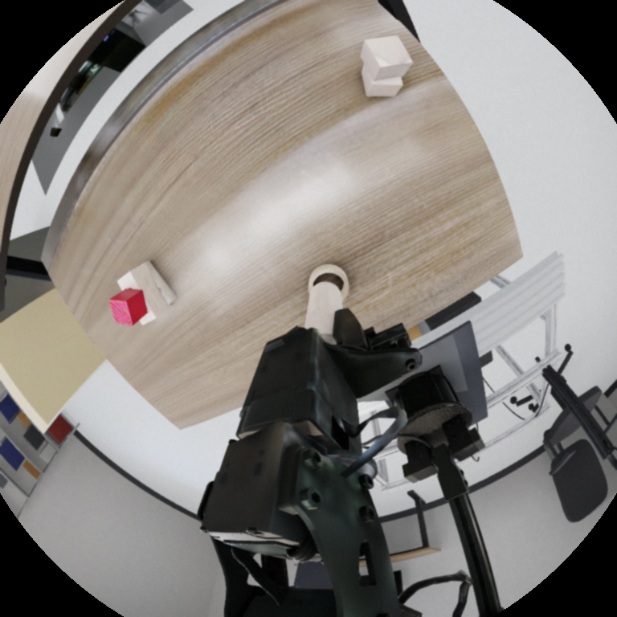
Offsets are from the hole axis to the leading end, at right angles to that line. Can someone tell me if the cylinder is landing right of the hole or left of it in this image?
It's landing left of it.
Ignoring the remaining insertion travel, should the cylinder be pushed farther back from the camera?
No.
